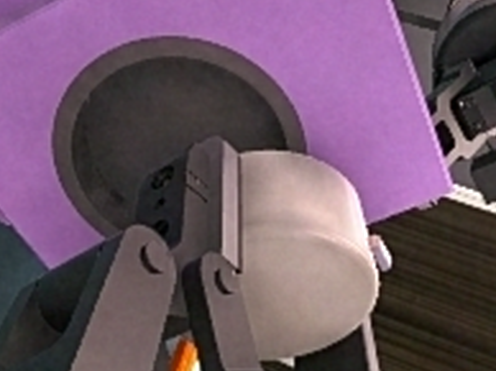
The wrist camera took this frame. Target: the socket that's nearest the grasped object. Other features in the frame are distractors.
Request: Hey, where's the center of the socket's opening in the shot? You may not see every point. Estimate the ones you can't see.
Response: [181, 163]

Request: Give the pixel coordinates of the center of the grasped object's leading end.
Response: [263, 226]

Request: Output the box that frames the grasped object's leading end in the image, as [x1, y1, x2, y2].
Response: [163, 150, 361, 286]

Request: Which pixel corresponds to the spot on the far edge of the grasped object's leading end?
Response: [250, 286]

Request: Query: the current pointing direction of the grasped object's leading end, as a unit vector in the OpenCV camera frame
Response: [-0.08, -0.73, 0.68]

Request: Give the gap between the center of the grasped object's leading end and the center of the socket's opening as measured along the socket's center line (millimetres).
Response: 8.0

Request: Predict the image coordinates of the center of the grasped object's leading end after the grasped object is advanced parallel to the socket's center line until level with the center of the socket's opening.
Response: [262, 210]

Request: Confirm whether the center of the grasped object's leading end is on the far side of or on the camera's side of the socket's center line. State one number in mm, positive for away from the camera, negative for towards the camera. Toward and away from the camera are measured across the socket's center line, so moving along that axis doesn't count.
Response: 12.4

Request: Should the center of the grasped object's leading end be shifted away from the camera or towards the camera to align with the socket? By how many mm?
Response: 12.4 mm towards

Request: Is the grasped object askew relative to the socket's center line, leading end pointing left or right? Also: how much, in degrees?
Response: 5° left

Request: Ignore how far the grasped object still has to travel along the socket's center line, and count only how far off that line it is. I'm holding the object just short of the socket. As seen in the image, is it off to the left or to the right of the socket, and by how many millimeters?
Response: To the right, 23.9 mm

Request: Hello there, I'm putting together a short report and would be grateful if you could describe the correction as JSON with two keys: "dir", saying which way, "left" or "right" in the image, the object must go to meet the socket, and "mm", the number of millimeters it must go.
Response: {"dir": "left", "mm": 23.9}

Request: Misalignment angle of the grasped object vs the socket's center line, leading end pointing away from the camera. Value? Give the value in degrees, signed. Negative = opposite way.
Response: -13
